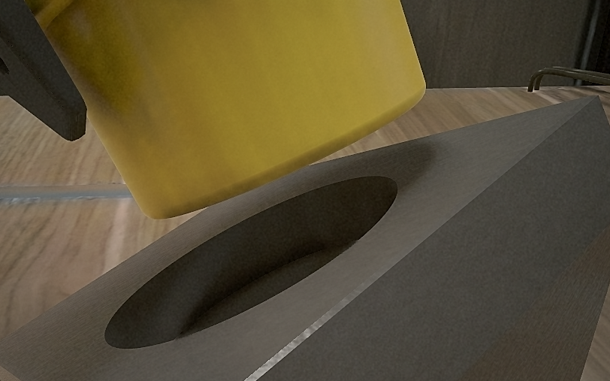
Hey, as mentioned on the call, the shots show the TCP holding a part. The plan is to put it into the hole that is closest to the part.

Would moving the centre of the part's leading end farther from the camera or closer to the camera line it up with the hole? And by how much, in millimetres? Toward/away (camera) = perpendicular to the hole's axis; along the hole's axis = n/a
8.0 mm closer
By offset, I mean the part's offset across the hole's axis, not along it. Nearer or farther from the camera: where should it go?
nearer
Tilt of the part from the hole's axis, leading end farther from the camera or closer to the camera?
closer
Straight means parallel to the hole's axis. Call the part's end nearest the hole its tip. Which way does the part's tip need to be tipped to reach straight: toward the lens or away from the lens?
Away from the lens, by 2°.
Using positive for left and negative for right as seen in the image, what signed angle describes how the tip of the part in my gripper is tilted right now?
3°
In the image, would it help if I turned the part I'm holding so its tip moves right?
Yes
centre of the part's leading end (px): (283, 156)
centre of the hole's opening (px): (246, 253)
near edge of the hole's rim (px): (259, 304)
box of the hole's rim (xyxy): [104, 175, 397, 348]
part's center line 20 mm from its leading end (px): (246, 73)
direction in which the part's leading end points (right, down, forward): [0.41, 0.89, 0.20]
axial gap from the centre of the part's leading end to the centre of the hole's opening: 13.9 mm
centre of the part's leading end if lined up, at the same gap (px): (216, 197)
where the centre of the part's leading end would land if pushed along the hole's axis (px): (311, 210)
